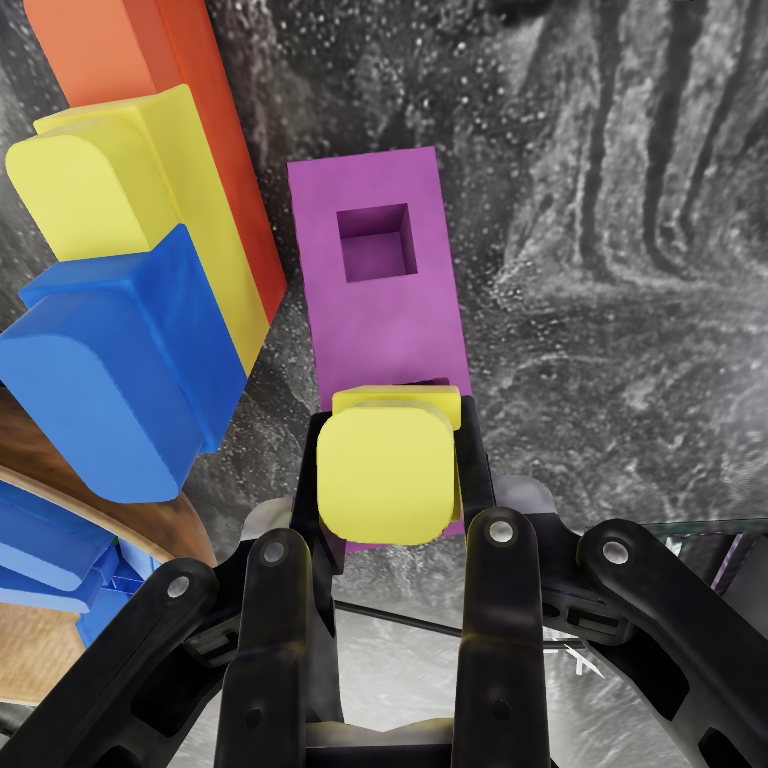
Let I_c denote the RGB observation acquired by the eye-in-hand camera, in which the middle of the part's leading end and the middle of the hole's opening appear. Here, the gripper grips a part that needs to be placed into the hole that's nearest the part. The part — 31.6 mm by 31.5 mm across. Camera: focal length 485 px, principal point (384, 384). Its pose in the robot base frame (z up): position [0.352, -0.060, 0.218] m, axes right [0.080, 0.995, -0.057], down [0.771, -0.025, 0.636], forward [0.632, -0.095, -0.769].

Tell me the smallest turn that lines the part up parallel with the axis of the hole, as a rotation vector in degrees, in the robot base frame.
[-9, -4, -7]
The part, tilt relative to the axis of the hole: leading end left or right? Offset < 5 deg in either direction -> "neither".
right
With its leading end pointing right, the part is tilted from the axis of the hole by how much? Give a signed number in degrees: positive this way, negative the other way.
11.5
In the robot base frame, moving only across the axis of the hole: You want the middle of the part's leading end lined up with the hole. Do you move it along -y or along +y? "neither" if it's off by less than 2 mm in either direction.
neither
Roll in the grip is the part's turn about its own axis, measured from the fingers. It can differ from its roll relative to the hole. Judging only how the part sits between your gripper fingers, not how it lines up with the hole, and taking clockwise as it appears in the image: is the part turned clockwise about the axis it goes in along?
Yes
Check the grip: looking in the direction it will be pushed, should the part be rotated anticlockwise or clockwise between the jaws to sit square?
It should be rotated anticlockwise between the jaws.
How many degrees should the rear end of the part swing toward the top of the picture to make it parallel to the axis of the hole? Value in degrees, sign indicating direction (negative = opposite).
4.1
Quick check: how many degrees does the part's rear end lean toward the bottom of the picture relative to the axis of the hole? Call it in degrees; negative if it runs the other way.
4.1
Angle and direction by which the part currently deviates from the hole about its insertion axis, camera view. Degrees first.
8.4° clockwise
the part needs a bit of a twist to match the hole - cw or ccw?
ccw
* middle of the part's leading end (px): (408, 434)
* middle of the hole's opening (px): (405, 434)
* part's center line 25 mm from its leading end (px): (400, 448)
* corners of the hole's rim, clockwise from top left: (347, 391), (448, 376), (463, 477), (362, 494)
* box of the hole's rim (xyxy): [347, 376, 463, 494]
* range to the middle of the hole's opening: 16.4 cm
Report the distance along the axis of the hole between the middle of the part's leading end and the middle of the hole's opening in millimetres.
Hard to tell when looking along the axis: probably 0 to 18 mm. A side view would help.
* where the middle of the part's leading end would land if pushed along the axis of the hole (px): (406, 432)
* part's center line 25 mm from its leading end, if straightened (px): (419, 441)
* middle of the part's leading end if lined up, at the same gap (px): (408, 436)
